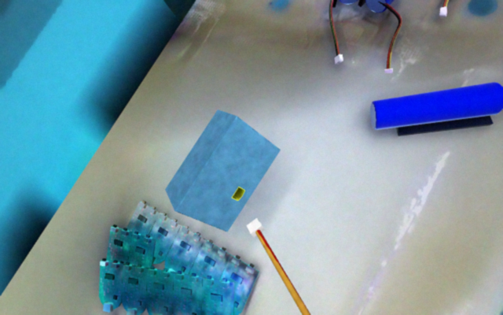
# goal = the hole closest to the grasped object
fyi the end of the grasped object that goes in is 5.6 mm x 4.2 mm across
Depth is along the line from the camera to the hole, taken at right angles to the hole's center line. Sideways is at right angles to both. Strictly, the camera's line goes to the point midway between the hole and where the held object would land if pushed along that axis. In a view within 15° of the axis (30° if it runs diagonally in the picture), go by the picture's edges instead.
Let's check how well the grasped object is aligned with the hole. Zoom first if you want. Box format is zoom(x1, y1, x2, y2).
zoom(190, 180, 310, 300)
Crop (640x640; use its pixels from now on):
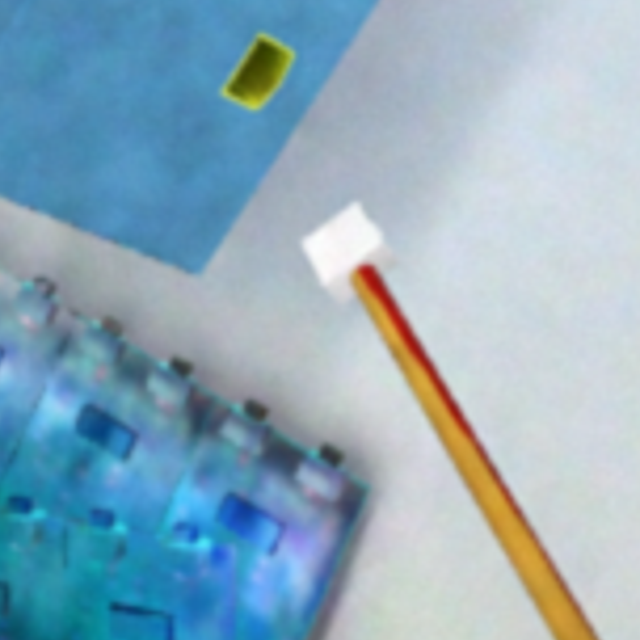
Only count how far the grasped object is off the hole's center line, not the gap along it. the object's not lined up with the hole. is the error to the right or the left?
to the left
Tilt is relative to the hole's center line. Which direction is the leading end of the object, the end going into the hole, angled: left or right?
right
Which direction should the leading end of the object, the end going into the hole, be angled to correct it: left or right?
left
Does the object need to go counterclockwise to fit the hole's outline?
Yes
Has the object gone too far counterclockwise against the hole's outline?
No
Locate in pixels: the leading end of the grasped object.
(337, 232)
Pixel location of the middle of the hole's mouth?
(260, 73)
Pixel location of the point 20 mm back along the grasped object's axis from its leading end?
(440, 413)
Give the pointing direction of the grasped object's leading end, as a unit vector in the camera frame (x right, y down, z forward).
[-0.35, -0.39, 0.85]
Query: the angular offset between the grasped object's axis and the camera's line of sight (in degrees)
44
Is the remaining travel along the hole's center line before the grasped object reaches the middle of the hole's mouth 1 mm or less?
No
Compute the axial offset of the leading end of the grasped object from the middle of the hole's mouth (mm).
28.1
